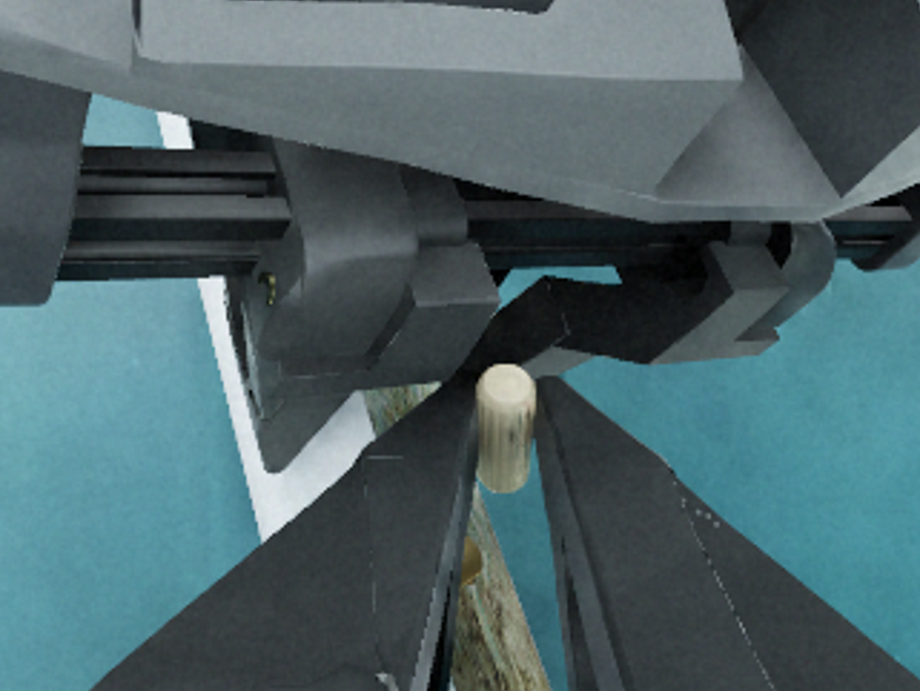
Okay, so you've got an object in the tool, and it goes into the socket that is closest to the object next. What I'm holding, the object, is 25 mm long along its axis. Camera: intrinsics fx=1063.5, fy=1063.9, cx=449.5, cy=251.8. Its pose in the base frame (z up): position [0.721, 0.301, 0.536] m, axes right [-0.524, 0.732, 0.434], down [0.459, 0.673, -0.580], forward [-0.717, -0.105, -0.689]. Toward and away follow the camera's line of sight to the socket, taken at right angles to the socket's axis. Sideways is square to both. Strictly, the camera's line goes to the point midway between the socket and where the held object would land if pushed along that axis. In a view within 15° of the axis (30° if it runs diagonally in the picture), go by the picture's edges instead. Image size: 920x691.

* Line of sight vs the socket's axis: 35°
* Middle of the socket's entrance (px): (460, 558)
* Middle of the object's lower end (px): (502, 475)
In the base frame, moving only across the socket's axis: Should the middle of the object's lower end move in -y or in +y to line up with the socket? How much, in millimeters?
+y, 4.2 mm
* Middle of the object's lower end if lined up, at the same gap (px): (502, 522)
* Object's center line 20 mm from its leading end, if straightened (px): (571, 411)
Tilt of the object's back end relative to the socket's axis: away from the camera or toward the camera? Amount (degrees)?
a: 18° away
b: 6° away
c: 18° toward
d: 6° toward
c
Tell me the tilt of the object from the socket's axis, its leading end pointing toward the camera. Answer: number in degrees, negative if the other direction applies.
-18
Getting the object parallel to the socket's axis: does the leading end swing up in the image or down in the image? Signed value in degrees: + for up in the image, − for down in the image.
20
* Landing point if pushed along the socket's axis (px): (461, 513)
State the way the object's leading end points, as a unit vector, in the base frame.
[-0.25, 0.38, -0.89]
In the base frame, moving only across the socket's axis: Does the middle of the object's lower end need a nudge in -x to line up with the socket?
No
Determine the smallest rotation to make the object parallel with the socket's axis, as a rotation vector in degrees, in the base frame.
[-22, -15, 0]
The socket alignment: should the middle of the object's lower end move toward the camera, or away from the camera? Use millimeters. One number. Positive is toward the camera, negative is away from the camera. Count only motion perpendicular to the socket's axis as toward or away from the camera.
5.7
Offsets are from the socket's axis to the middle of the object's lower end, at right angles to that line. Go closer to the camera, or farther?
Closer.
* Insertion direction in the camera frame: [-0.43, 0.58, 0.69]
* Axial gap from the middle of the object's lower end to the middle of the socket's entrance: 13.8 mm
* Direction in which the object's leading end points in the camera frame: [0.02, 0.66, 0.75]
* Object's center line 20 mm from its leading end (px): (505, 401)
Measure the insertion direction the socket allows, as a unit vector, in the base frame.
[0.00, 0.00, -1.00]
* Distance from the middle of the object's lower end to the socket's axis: 7.6 mm
